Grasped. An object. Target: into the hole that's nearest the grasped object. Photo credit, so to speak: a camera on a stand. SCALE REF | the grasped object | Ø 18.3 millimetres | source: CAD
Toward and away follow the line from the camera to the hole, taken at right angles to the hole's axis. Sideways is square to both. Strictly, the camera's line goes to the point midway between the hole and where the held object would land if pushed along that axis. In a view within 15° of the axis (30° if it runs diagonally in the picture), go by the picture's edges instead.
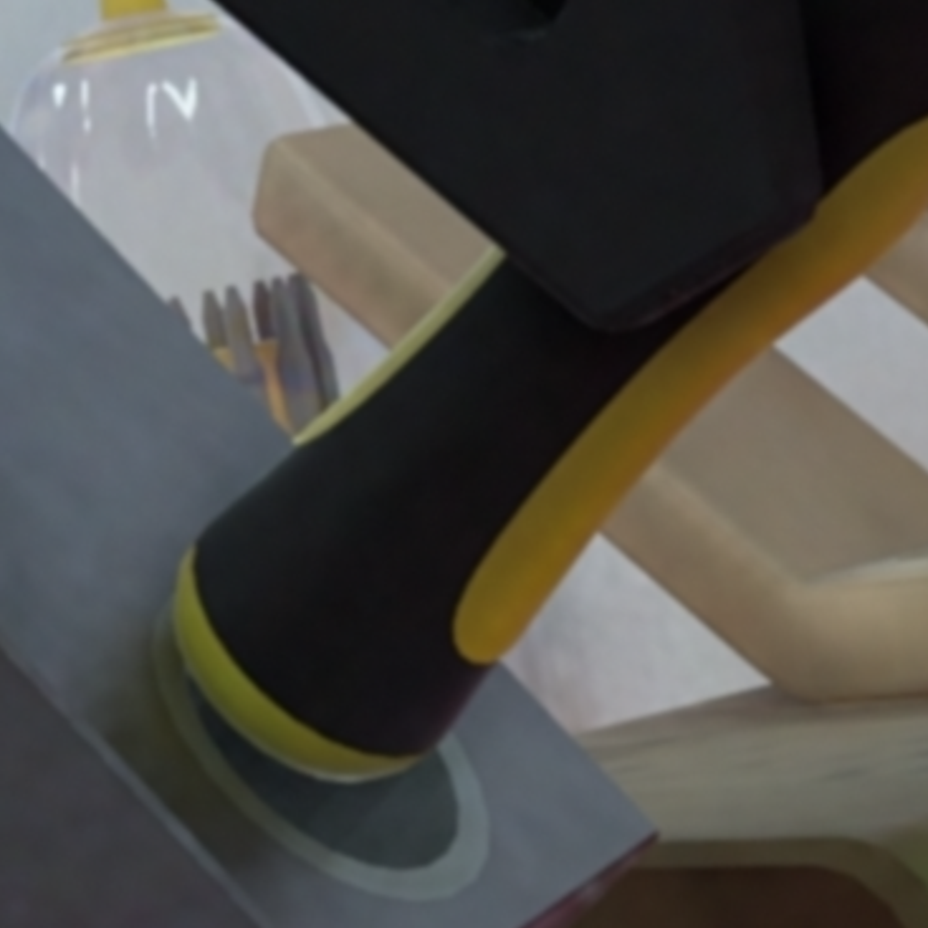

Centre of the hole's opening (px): (323, 737)
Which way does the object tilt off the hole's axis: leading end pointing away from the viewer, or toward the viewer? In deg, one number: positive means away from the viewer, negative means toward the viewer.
3
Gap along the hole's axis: 0 mm
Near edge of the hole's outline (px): (264, 803)
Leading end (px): (274, 688)
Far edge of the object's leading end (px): (325, 633)
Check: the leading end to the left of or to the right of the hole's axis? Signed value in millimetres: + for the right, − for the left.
-4
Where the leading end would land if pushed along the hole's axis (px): (270, 692)
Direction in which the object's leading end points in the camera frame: [-0.57, 0.57, 0.59]
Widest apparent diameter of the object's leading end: 276 px
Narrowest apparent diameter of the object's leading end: 153 px
